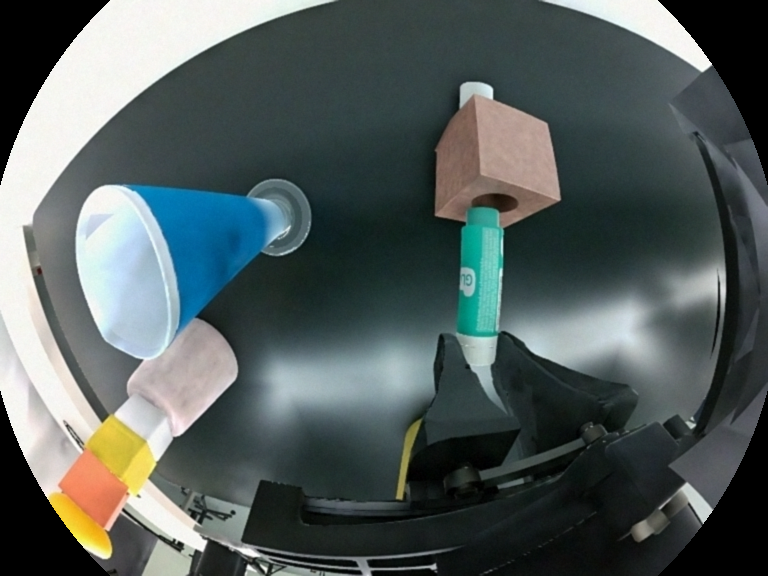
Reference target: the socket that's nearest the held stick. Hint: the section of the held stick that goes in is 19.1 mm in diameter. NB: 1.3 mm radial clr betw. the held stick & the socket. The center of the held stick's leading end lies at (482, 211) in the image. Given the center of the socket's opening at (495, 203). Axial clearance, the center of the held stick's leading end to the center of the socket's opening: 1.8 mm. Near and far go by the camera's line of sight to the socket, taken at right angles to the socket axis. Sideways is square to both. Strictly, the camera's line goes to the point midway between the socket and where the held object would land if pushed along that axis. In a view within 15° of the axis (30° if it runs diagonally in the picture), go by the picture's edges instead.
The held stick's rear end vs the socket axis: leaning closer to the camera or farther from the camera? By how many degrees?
Farther, 8°
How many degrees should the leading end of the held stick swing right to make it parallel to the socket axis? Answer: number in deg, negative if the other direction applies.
0
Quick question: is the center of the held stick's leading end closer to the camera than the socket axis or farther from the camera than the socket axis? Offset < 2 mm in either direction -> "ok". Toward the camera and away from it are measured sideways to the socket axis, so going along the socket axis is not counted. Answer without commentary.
Farther
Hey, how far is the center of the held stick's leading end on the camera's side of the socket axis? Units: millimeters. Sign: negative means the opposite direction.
-5
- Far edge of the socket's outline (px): (494, 212)
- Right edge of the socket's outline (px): (518, 204)
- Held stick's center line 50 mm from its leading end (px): (478, 321)
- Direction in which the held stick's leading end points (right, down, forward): [0.05, -1.00, -0.04]
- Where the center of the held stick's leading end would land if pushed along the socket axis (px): (482, 208)
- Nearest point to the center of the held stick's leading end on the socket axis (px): (495, 207)
